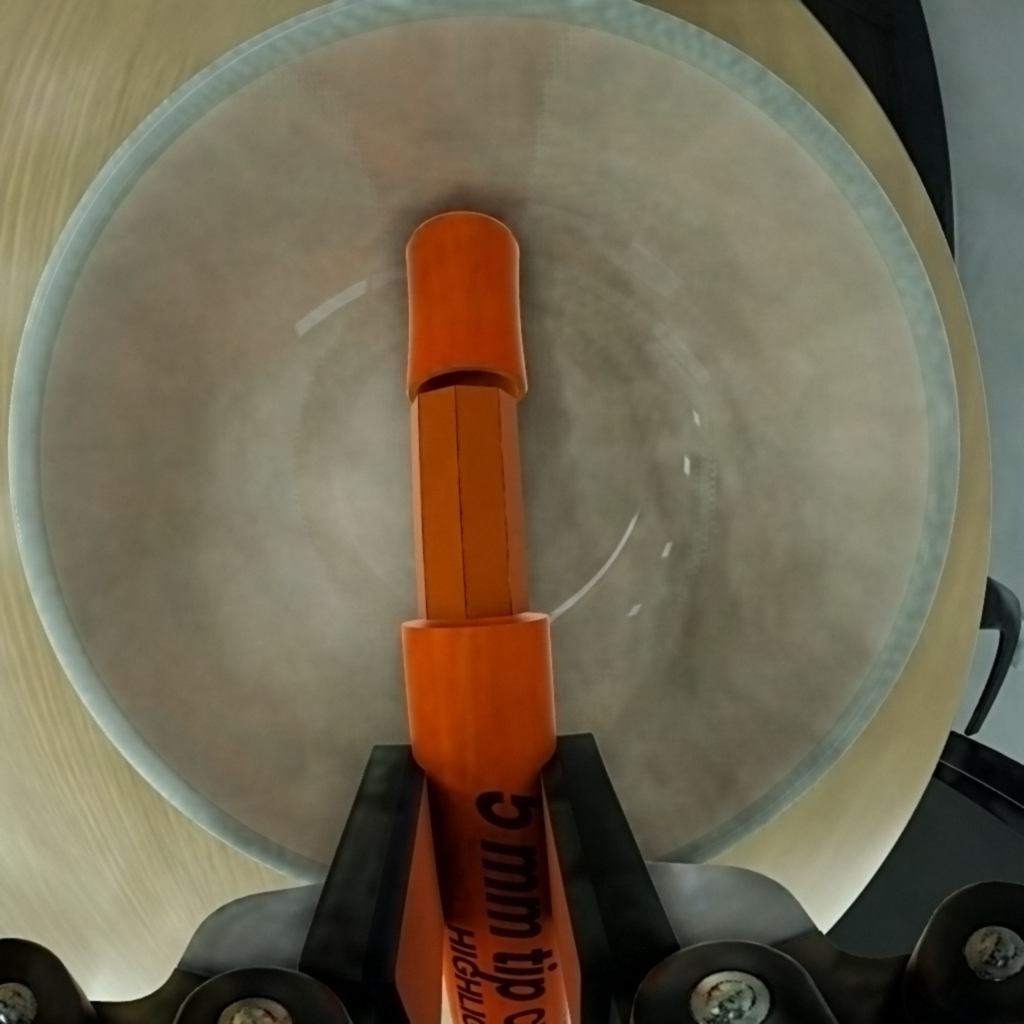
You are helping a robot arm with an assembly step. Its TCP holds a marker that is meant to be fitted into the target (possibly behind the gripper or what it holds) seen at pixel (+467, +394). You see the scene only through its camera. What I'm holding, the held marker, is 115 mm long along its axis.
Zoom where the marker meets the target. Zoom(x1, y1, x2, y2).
zoom(180, 200, 760, 780)
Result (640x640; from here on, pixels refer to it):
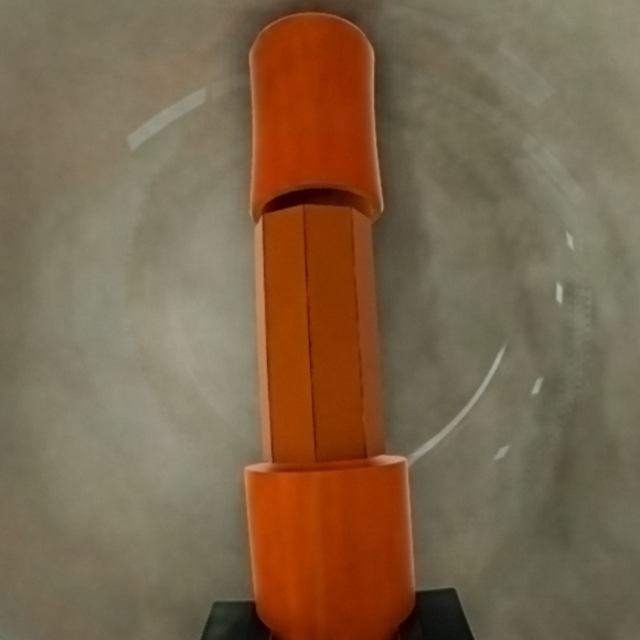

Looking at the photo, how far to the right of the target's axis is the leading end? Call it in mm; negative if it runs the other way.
-1

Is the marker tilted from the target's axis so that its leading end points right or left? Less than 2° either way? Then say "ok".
ok

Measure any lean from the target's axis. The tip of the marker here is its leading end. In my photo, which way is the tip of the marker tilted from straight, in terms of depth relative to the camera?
Toward the camera

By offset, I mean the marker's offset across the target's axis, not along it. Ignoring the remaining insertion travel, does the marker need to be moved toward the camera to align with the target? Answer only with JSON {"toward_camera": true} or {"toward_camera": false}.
{"toward_camera": false}

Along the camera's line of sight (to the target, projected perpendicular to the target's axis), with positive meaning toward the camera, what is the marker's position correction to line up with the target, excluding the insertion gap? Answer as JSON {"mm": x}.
{"mm": -9}

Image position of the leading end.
[312, 224]

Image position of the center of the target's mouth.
[316, 214]

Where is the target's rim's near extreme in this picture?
[316, 187]

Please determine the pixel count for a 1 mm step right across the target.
7.6

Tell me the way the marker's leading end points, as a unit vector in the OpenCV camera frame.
[-0.06, -0.99, 0.11]

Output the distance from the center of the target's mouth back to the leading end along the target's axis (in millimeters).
5

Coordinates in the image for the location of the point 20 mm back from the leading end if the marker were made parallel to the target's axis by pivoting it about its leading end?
[319, 397]

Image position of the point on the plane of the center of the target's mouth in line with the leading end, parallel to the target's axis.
[310, 183]
